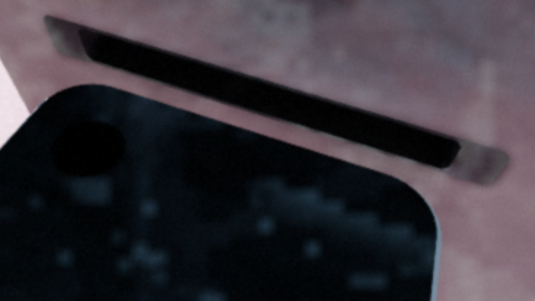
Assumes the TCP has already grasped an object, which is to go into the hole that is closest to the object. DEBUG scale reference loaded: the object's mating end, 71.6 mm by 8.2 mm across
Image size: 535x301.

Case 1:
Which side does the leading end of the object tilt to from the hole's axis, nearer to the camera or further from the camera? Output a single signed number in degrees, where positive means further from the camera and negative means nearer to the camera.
13.6

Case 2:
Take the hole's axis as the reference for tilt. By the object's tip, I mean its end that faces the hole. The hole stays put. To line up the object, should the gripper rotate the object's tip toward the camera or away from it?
Rotate the tip 13.6° toward the camera.

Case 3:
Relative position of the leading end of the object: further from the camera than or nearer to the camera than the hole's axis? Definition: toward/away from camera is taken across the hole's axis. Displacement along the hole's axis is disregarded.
further

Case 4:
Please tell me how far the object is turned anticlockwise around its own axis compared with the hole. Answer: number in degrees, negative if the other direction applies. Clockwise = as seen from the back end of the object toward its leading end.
0.2
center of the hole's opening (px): [255, 96]
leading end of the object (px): [241, 139]
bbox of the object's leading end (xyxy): [90, 75, 416, 207]
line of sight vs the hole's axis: 58.6°
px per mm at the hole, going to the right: 5.3
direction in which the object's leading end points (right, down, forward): [0.32, -0.56, 0.76]
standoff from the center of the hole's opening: 0.82 cm
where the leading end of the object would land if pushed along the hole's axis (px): [256, 103]
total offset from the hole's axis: 0.22 cm
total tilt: 13.8°
